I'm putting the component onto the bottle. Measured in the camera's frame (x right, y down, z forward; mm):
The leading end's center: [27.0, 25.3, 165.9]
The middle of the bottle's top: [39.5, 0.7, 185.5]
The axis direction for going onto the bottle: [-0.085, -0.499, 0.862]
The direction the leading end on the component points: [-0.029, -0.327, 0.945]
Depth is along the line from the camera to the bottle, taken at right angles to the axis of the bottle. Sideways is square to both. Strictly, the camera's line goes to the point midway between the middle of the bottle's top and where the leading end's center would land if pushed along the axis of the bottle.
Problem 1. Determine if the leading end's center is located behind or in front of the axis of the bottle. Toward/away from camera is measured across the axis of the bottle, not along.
behind
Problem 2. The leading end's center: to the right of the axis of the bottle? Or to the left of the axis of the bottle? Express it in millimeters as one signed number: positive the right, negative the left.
-18.4
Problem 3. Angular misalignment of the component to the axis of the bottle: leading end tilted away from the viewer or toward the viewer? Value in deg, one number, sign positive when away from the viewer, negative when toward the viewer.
11.3
